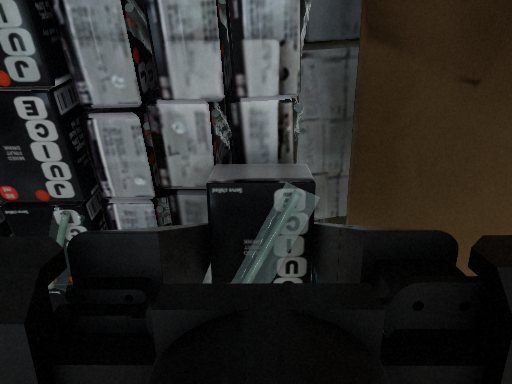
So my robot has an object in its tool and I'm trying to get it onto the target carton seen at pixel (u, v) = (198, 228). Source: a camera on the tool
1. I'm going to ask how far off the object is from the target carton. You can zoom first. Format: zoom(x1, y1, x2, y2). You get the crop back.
zoom(140, 40, 450, 350)
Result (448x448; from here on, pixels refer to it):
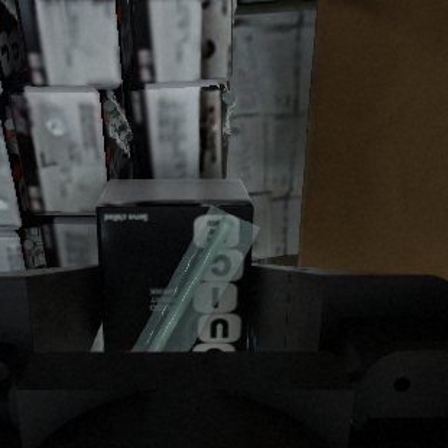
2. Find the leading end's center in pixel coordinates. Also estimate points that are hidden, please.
[175, 256]
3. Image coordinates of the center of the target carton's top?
[84, 272]
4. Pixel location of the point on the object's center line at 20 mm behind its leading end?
[175, 279]
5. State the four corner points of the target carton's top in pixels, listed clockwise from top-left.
[36, 220], [119, 220], [126, 318], [54, 318]
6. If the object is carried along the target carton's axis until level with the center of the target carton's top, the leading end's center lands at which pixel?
[175, 241]
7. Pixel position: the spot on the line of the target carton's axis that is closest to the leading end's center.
[80, 287]
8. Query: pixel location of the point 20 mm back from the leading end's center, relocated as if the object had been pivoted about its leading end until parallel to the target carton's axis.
[174, 290]
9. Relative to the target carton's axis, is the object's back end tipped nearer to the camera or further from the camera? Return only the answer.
Nearer
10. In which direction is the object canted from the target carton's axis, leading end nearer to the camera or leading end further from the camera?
Further
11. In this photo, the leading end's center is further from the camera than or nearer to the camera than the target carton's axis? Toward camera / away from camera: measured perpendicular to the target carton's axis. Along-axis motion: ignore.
Nearer
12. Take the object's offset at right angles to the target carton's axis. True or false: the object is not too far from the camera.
True
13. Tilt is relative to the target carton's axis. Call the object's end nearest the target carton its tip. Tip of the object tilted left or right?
Right
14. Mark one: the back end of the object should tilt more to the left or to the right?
right
